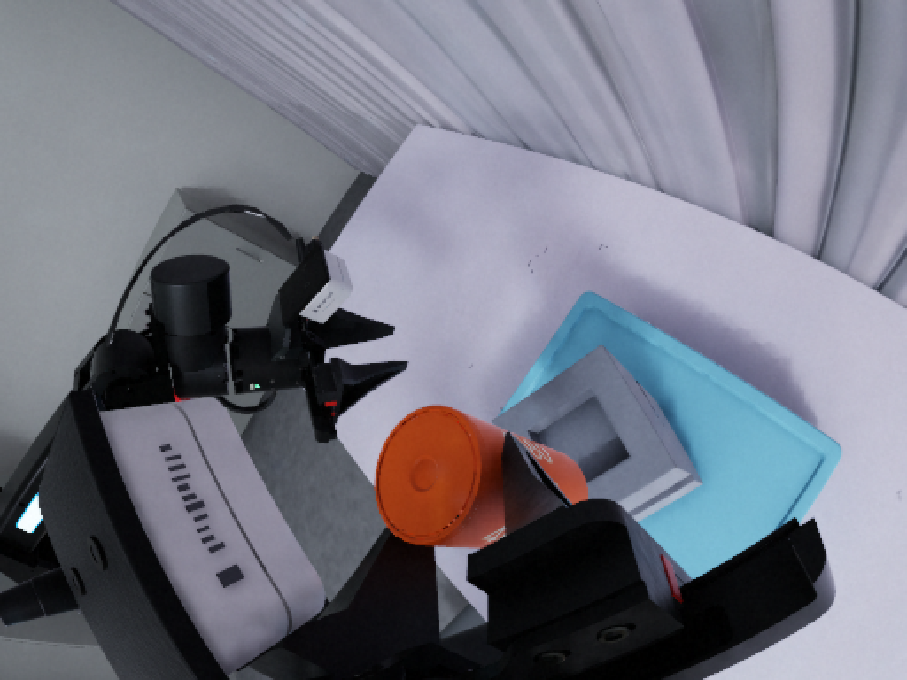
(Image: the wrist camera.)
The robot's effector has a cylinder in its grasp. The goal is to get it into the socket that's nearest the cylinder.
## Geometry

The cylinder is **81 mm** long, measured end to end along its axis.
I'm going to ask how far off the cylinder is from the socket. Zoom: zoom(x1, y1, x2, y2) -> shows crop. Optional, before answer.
zoom(400, 300, 760, 660)
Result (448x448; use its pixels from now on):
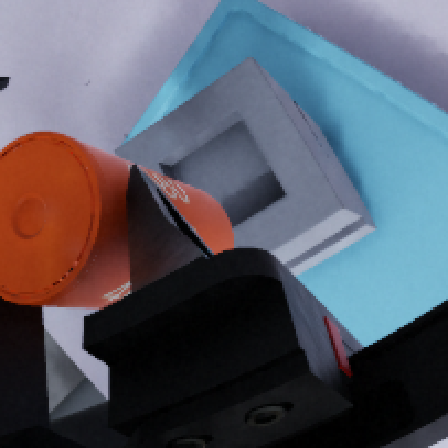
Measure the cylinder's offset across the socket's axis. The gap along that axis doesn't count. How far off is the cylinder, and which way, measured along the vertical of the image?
32.4 mm toward the bottom
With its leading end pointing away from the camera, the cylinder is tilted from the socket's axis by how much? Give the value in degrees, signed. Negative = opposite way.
-4
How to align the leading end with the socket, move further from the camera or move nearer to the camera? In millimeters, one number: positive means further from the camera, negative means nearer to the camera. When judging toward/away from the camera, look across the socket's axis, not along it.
15.9
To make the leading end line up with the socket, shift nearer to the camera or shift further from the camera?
Further
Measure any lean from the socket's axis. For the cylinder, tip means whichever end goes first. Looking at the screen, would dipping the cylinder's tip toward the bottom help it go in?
No
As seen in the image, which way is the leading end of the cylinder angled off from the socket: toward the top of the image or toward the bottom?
bottom
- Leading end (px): (176, 247)
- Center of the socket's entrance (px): (218, 178)
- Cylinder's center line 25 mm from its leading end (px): (140, 241)
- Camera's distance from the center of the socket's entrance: 28.4 cm
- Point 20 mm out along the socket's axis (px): (203, 172)
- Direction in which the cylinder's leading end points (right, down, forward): [0.62, 0.37, 0.69]
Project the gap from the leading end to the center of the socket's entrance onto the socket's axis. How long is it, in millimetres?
Can't tell exactly from this far: about 46 to 76 mm. A closer look would settle it.
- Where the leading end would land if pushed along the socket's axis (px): (235, 249)
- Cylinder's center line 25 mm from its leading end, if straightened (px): (144, 246)
